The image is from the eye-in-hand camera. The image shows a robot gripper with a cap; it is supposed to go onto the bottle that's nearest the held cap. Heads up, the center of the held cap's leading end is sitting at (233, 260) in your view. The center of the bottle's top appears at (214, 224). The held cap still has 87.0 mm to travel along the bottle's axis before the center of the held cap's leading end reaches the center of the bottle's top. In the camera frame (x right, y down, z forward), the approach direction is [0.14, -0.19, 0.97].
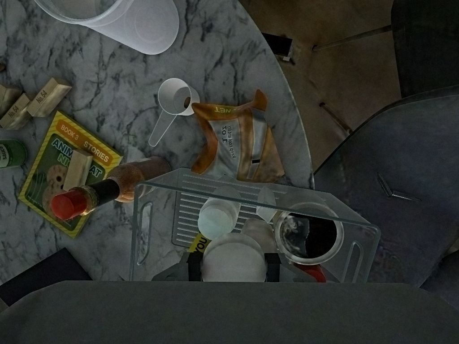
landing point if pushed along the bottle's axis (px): (243, 216)
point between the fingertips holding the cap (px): (233, 260)

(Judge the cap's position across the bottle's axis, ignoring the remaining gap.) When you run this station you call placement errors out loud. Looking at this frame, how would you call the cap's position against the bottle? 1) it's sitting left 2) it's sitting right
2

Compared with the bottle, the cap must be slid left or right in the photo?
Left
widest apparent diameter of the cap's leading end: 61 px
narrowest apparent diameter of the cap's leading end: 54 px
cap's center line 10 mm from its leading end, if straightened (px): (231, 268)

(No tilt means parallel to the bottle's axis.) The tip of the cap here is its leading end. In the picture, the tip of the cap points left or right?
left

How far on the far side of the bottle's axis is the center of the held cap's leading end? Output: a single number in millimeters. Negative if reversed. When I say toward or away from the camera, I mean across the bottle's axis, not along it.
-22.6

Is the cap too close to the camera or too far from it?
Too close
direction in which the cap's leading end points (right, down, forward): [0.01, -0.20, 0.98]
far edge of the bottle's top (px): (209, 239)
